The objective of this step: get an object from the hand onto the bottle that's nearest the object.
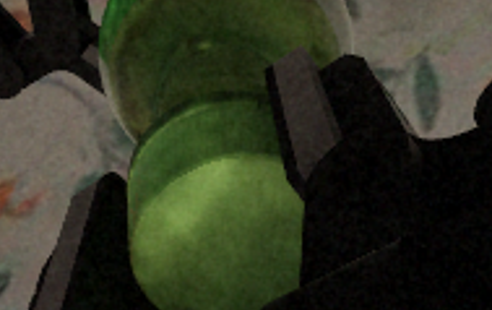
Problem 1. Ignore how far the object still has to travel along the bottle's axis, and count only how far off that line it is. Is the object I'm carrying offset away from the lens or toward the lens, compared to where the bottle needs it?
It's offset toward the lens.

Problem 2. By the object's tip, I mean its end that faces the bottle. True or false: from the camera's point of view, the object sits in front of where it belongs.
True

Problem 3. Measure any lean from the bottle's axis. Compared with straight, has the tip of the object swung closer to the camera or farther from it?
closer

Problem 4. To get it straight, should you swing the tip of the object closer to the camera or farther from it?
farther

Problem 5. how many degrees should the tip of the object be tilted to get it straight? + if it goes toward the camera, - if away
-10.1°

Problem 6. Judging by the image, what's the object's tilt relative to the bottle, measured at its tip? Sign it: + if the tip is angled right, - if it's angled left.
-6.8°
